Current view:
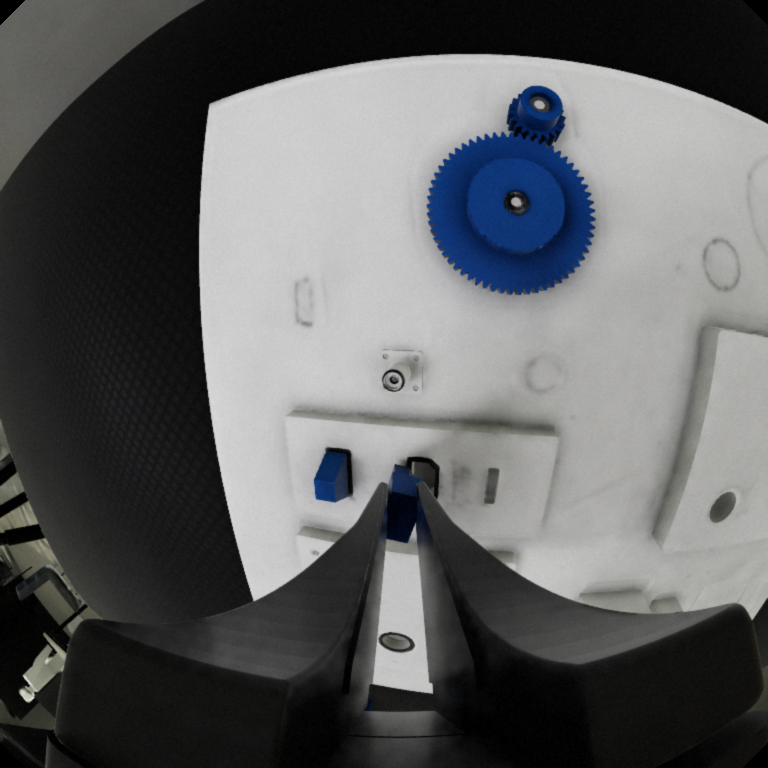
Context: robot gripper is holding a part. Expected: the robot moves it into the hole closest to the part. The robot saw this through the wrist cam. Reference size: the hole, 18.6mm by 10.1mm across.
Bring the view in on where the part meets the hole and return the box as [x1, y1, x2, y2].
[330, 410, 450, 530]
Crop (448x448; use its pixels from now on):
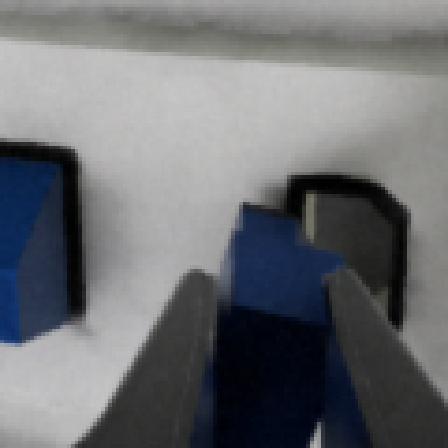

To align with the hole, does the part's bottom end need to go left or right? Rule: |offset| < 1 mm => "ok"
Right

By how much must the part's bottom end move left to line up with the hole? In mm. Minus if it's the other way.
-9

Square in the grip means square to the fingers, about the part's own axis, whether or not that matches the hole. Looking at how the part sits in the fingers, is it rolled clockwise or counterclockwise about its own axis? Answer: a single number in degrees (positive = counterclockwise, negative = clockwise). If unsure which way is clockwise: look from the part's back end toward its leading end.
-15

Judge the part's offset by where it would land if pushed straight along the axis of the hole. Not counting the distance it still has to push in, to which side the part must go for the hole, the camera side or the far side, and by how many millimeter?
To the camera side, 2 mm.

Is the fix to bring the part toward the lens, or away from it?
Toward the lens, 2 mm.

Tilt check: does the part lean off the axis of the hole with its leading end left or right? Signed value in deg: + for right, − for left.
-11

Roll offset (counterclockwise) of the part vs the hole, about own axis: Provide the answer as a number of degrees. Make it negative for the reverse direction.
-15

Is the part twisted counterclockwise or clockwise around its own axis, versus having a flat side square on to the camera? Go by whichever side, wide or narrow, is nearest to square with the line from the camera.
Clockwise

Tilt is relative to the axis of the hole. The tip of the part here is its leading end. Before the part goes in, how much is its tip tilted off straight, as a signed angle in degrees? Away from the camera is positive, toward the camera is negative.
+3°

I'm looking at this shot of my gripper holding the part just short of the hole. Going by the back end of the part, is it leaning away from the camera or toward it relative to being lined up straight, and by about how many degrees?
Toward the camera, 3°
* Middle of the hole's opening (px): (346,268)
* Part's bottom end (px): (259,278)
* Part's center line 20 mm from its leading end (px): (261,377)
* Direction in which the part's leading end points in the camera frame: [0.03, -0.24, 0.97]
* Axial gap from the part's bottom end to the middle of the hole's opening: 4 mm
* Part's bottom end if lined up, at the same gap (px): (341,284)
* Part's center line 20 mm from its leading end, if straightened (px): (220,376)
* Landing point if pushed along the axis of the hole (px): (265,262)
